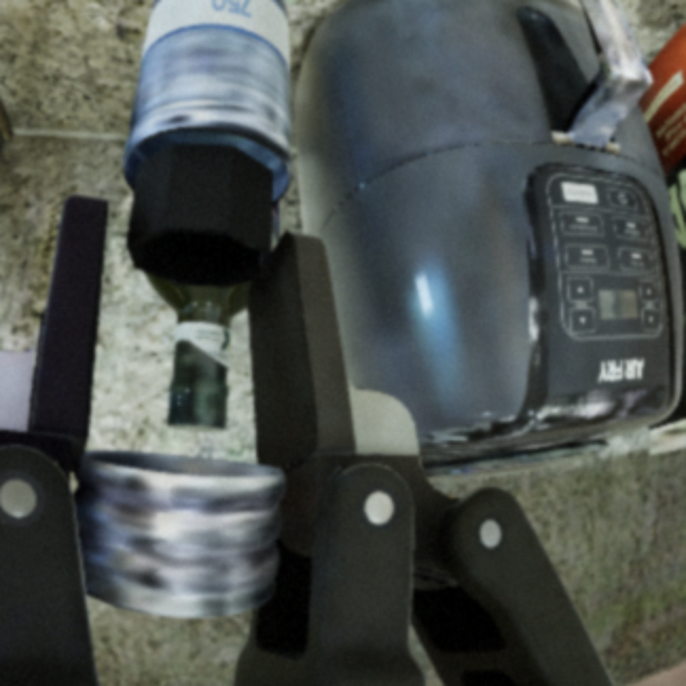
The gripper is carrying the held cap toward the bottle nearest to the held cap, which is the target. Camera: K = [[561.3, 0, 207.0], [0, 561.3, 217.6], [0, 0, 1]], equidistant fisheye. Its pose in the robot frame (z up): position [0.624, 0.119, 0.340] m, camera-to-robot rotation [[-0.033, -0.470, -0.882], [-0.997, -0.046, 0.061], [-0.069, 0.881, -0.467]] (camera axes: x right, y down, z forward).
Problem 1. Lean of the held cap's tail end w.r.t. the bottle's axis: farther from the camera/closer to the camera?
farther
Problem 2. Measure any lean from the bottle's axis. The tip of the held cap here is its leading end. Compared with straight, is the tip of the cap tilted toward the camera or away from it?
The tip is tilted 8.1° toward the camera.
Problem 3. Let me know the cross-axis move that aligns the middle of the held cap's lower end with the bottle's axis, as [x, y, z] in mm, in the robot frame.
[-1.9, -0.2, 0.0]
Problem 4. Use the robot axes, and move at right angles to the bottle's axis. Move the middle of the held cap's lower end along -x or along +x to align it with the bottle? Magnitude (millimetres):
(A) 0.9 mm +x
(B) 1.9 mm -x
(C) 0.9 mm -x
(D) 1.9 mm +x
B
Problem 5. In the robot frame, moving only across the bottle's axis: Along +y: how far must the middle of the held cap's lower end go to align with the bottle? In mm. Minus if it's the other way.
-0.2
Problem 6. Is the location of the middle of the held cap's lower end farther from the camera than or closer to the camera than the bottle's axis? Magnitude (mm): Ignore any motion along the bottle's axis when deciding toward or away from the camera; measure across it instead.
closer, 1.9 mm
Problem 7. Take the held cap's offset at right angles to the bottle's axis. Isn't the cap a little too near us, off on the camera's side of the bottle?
Yes
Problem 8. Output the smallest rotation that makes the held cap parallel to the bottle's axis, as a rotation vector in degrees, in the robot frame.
[1, 8, 0]
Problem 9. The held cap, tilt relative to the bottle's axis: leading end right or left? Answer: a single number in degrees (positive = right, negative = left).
0.8
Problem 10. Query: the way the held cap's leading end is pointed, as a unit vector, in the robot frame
[0.14, -0.02, -0.99]
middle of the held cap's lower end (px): [181, 463]
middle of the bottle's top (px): [199, 260]
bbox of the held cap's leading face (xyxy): [76, 449, 287, 477]
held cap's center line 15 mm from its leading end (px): [171, 563]
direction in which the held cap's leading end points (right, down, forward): [0.09, -0.94, 0.34]
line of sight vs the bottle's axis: 66.5 degrees
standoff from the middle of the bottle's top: 32.1 mm
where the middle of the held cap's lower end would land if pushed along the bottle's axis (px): [198, 255]
